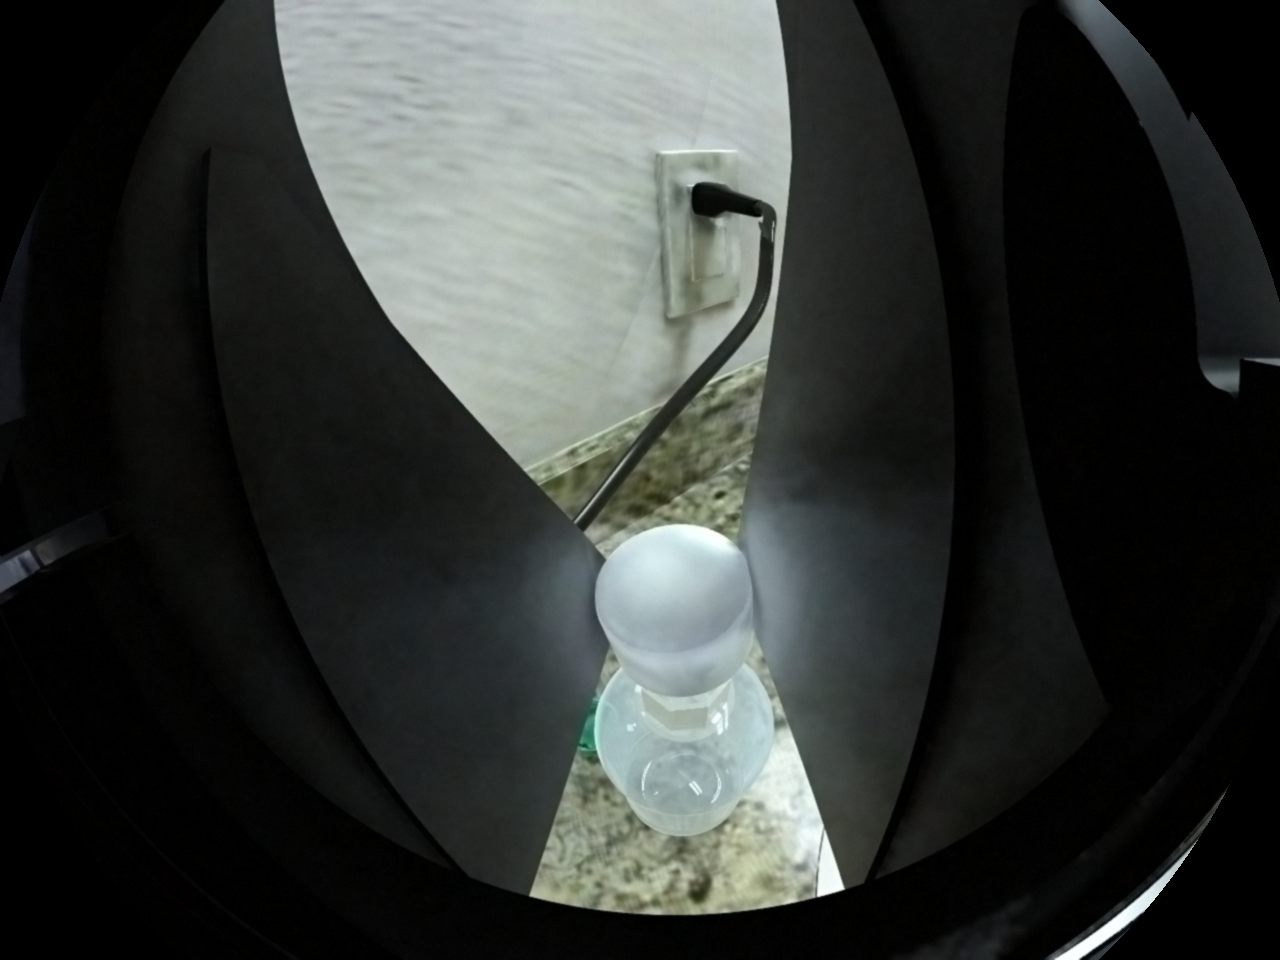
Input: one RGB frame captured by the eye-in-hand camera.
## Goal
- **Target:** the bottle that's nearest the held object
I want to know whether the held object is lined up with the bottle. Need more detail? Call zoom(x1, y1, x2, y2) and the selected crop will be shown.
zoom(570, 510, 840, 780)
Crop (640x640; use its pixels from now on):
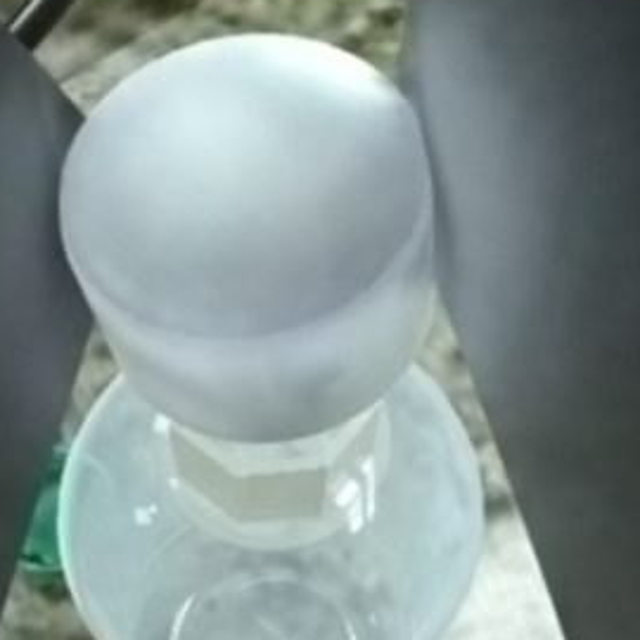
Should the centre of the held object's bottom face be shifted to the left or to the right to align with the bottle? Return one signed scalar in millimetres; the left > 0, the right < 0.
-0.2
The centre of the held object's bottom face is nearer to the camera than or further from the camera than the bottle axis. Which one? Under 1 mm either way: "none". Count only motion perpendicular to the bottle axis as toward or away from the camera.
Nearer
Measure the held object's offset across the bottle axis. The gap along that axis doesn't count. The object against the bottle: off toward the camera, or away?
toward the camera
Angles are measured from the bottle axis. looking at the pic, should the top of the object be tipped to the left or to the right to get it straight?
right
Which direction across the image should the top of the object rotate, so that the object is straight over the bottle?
Right
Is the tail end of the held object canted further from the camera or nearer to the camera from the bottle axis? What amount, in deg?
Nearer, 1 degree
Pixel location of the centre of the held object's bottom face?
[268, 291]
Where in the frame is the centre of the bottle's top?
[270, 375]
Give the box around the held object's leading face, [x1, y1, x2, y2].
[106, 158, 434, 444]
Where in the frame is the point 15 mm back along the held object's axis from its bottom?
[246, 197]
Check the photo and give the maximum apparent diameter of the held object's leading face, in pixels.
332 px
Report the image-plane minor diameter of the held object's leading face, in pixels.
282 px
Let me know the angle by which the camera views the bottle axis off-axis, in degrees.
25 degrees
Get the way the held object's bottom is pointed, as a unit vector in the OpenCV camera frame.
[0.19, 0.74, 0.65]
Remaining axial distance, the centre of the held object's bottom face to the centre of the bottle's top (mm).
20.6 mm
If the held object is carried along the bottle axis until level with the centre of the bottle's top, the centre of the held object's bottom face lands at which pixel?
[269, 388]
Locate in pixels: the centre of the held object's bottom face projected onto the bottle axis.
[270, 276]
